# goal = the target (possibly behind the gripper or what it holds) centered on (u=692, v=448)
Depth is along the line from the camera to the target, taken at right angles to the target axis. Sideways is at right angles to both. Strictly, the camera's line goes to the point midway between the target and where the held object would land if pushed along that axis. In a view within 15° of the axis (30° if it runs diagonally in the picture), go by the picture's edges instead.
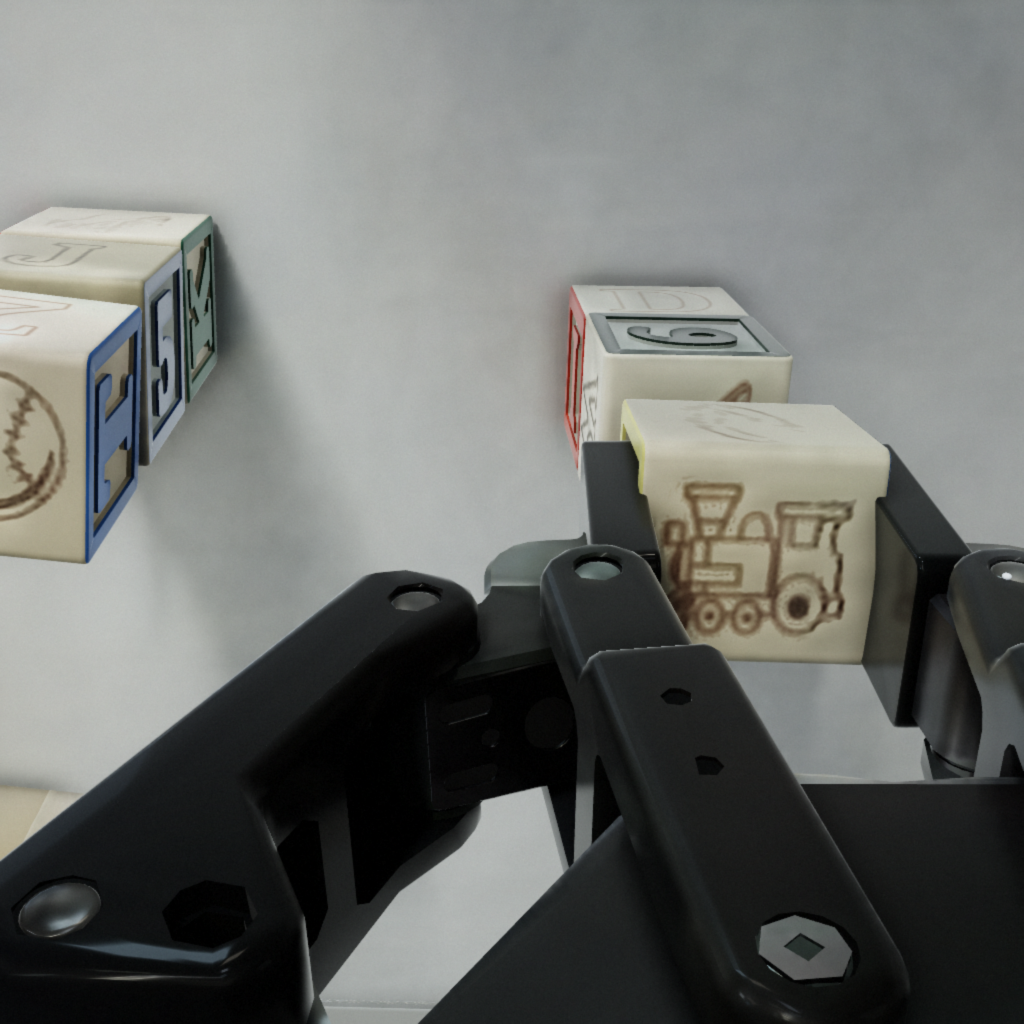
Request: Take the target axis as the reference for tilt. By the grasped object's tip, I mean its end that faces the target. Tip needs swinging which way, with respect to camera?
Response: Toward the camera.
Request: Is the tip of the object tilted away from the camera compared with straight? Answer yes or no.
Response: yes
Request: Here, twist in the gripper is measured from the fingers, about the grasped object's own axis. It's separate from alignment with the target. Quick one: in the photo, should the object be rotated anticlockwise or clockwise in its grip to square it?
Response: It should be rotated anticlockwise in its grip.
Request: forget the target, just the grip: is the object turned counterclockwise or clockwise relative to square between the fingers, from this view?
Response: clockwise
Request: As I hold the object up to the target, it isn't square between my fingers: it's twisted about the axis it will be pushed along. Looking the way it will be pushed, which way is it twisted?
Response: Clockwise
